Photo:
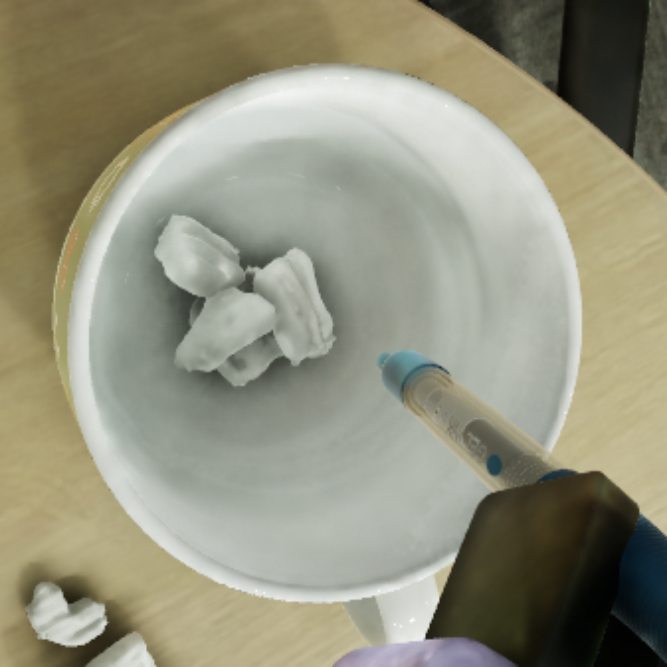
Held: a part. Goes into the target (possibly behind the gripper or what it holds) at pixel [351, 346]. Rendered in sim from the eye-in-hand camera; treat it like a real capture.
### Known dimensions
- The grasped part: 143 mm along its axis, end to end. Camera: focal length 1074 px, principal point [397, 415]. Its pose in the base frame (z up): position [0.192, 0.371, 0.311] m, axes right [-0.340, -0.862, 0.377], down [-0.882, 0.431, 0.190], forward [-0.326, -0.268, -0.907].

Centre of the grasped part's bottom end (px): [385, 361]
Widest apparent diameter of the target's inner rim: 512 px
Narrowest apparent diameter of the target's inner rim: 478 px
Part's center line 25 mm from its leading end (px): [420, 391]
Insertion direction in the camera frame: [-0.38, -0.19, 0.91]
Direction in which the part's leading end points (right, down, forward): [-0.28, -0.28, 0.92]
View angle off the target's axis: 21 deg
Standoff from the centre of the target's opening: 1.37 cm
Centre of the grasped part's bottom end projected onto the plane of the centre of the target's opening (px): [363, 352]
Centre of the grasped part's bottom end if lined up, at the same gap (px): [373, 355]
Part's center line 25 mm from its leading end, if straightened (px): [434, 380]
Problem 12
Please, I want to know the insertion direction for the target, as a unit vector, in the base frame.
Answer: [0.00, 0.00, -1.00]
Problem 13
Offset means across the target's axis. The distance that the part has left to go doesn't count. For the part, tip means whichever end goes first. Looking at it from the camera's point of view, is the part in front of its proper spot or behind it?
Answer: behind
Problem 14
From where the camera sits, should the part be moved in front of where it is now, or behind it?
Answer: in front
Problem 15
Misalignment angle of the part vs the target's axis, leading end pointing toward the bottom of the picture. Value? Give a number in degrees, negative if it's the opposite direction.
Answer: -7
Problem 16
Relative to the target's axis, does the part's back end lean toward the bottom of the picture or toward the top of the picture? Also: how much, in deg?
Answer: 7 deg down
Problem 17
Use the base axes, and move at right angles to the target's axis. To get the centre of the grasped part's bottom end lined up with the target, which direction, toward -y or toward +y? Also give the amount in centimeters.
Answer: 0.22 cm +y
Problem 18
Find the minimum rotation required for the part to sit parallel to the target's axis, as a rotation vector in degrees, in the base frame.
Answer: [7, 2, 0]
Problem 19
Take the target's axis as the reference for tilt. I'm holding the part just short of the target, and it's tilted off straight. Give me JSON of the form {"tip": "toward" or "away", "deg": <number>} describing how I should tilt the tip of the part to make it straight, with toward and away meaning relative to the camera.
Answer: {"tip": "toward", "deg": 4}
